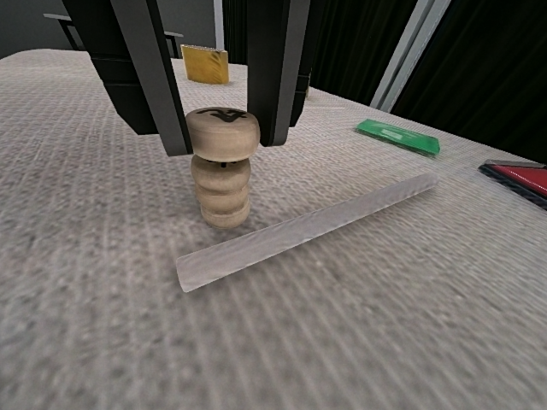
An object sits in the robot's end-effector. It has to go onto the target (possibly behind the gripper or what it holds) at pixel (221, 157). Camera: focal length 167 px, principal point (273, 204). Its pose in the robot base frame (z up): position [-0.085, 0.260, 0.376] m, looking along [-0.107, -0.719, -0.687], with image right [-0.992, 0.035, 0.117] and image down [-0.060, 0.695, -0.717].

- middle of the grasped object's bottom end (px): (225, 148)
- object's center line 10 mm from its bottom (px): (223, 119)
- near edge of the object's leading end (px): (227, 164)
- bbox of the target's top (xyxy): [190, 144, 248, 172]
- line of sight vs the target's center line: 61.5°
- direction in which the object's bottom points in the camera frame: [-0.10, 0.72, 0.68]
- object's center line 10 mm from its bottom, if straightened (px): (223, 119)
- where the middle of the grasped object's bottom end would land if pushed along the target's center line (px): (227, 163)
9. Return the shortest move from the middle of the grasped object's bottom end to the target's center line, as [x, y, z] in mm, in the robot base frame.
[3.2, -4.6, 0.0]
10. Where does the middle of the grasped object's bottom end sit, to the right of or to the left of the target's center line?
right
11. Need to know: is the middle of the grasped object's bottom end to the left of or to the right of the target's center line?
right
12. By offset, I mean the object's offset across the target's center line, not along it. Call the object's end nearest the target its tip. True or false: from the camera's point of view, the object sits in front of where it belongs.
True
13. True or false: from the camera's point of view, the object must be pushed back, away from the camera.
True
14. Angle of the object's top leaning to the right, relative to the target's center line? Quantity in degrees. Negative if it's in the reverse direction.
-0.7
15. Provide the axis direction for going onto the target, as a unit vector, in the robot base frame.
[0.00, 0.00, -1.00]
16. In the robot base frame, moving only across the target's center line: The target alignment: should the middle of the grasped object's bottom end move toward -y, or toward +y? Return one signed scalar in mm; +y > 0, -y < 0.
-4.6
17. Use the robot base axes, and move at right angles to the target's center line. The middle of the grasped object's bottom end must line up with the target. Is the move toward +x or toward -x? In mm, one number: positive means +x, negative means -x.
3.2
